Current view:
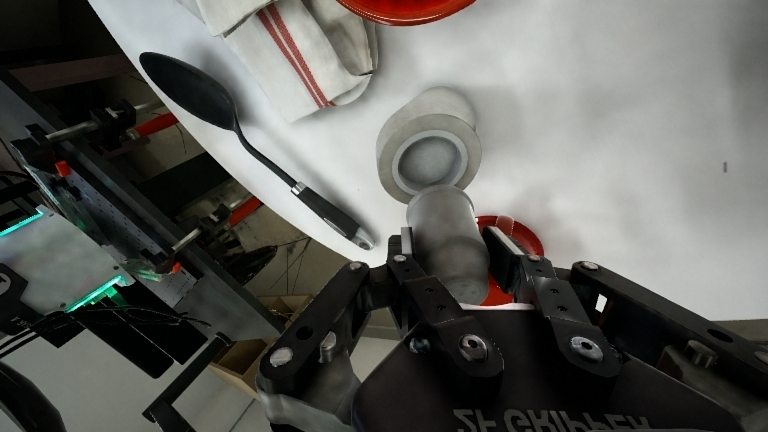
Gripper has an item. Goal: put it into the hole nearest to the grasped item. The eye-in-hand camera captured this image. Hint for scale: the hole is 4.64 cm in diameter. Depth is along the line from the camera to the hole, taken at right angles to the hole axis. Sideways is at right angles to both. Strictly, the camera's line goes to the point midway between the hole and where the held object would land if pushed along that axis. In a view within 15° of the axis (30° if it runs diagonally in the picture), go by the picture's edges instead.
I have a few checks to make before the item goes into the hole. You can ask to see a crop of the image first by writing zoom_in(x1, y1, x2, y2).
zoom_in(320, 80, 570, 330)
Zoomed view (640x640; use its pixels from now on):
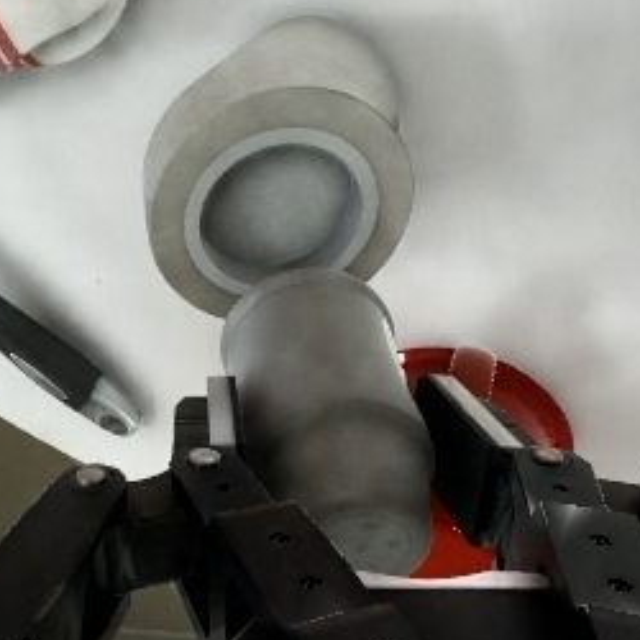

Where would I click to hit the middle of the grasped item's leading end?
[305, 341]

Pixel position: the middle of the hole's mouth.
[280, 220]

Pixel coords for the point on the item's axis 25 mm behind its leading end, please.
[319, 397]

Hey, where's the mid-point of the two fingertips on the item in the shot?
[321, 411]

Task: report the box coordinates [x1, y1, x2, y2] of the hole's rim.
[199, 143, 362, 286]

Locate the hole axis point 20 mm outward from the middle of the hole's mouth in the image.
[297, 260]

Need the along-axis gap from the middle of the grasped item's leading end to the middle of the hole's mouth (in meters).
0.0298

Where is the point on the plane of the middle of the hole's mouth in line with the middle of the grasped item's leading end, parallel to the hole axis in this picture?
[281, 277]

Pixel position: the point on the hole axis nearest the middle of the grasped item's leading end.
[306, 281]

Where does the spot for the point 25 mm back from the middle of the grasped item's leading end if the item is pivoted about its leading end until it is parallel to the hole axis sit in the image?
[329, 407]

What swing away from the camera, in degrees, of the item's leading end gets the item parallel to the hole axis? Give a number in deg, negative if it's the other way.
-10

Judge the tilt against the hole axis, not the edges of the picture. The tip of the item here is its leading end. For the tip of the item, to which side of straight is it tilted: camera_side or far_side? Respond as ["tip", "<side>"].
["tip", "far_side"]

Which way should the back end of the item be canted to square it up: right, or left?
It should be canted right.

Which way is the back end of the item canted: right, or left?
It's canted left.

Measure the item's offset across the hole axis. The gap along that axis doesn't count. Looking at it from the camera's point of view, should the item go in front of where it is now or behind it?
front

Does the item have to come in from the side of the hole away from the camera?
Yes
